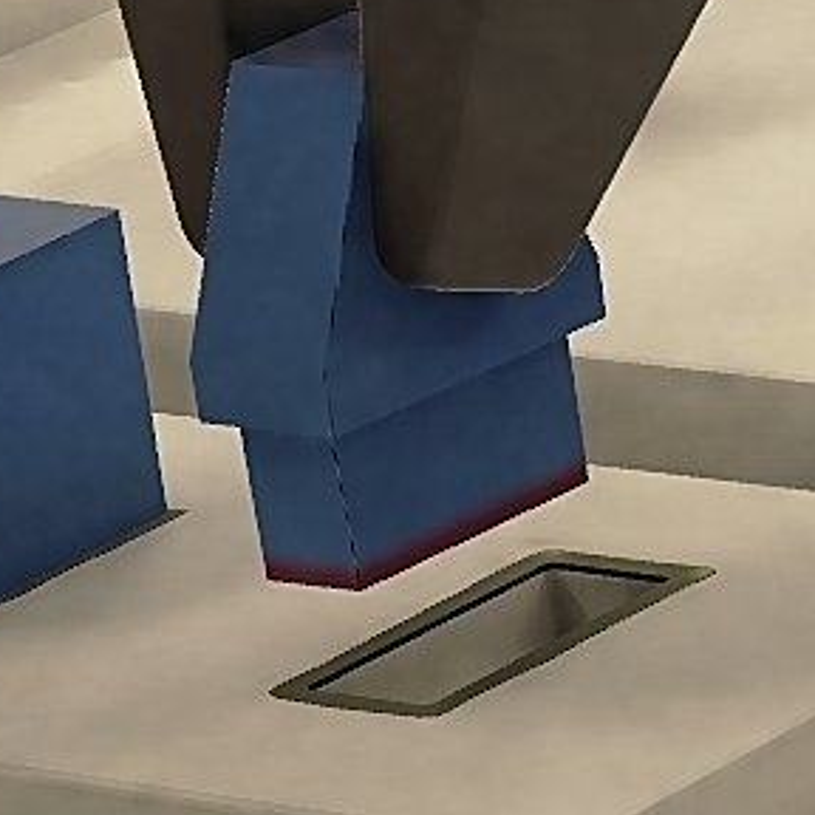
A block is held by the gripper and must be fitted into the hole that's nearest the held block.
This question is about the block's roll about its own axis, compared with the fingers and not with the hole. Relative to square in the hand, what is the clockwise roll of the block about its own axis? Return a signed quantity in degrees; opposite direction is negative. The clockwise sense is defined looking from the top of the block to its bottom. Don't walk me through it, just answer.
0
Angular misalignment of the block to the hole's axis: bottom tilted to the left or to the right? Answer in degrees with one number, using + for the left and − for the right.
-1
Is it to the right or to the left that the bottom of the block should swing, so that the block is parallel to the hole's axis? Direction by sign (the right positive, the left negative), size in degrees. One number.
-1
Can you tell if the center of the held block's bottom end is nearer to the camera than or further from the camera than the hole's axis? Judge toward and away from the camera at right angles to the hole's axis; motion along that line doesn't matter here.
nearer
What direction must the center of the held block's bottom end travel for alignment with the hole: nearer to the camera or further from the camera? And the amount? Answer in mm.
further, 0.7 mm
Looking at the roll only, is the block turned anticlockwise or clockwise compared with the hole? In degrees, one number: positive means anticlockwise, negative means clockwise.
-1
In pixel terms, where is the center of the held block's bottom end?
(428, 532)
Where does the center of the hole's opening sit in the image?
(489, 632)
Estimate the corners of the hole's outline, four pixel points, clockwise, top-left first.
(299, 688), (548, 560), (675, 577), (428, 706)
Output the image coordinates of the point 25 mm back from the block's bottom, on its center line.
(359, 67)
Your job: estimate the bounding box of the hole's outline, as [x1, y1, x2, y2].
[299, 560, 675, 706]
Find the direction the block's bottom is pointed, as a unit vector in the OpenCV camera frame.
[0.13, 0.96, 0.24]
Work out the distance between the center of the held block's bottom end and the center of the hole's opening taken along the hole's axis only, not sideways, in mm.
6.1 mm
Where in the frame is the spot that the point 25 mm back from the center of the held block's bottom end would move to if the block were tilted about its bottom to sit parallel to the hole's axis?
(365, 68)
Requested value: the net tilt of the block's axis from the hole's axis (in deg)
1°
